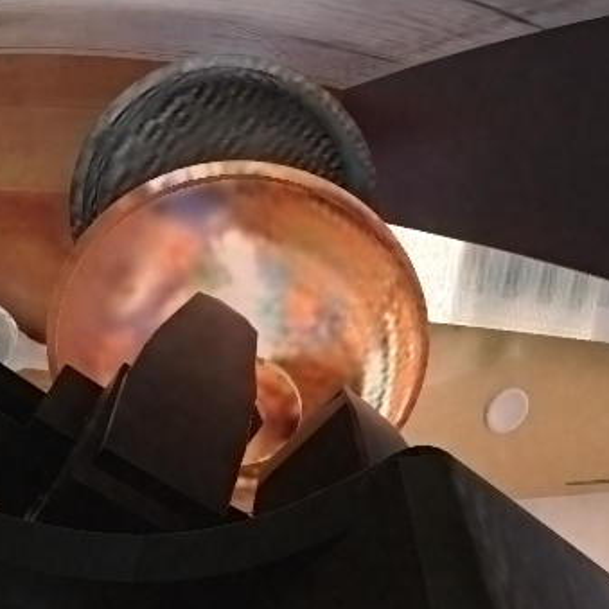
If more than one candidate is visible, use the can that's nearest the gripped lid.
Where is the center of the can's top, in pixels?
(227,211)

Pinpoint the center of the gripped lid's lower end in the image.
(238,360)

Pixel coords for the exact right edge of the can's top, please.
(381,212)

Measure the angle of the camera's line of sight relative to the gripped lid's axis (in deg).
24

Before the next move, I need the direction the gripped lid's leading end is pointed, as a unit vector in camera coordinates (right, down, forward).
[-0.03, -0.40, 0.91]

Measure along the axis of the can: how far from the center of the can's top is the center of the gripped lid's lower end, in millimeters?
Hard to tell from nearly end-on: roughly 0 to 11 mm. A look from the side would help.

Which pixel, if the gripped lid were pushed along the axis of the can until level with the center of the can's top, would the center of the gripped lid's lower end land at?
(236,350)

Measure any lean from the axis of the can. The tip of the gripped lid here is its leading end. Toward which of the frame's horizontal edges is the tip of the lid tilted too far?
Toward the top edge

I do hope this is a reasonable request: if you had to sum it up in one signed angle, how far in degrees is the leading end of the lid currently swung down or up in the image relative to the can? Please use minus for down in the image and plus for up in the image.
+3°

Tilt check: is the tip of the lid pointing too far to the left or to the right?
right

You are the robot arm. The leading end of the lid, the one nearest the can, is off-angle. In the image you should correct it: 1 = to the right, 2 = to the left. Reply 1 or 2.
2

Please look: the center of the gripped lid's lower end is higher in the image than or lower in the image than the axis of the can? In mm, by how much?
31.1 mm lower

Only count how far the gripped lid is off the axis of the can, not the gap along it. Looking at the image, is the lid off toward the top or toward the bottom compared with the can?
It's off toward the bottom of the image.
